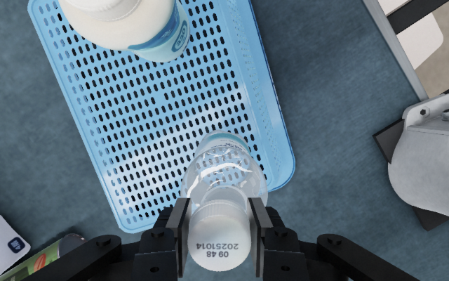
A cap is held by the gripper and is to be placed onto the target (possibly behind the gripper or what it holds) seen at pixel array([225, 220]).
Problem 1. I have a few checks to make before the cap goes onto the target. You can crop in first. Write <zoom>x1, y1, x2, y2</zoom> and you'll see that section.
<zoom>140, 151, 270, 281</zoom>
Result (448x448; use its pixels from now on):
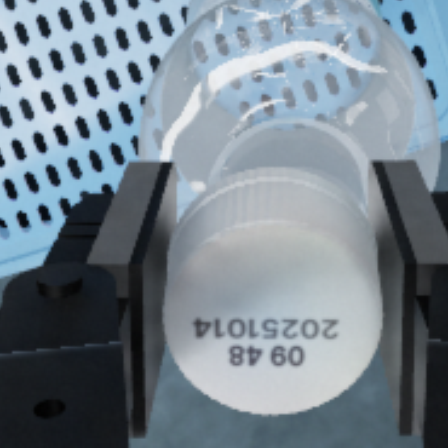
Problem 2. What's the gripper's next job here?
Tilt the cap's tail end 4° toward the camera, pivoting on its leading end. Shift the cap 3 mm right and 3 mm away from the camera. Then slide it straight on.
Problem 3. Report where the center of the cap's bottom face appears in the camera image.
(273, 263)
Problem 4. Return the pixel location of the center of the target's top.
(293, 240)
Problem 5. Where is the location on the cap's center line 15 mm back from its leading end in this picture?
(273, 324)
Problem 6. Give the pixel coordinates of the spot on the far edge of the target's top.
(295, 313)
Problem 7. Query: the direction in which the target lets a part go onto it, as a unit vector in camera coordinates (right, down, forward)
[-0.02, -0.18, 0.98]
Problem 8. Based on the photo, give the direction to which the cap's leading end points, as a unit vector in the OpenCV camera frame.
[-0.01, -0.24, 0.97]
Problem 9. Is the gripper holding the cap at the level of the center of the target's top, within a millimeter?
no
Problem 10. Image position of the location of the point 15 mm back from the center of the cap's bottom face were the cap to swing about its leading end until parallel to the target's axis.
(273, 317)
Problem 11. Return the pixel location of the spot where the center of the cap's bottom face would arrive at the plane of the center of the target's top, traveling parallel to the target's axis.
(273, 220)
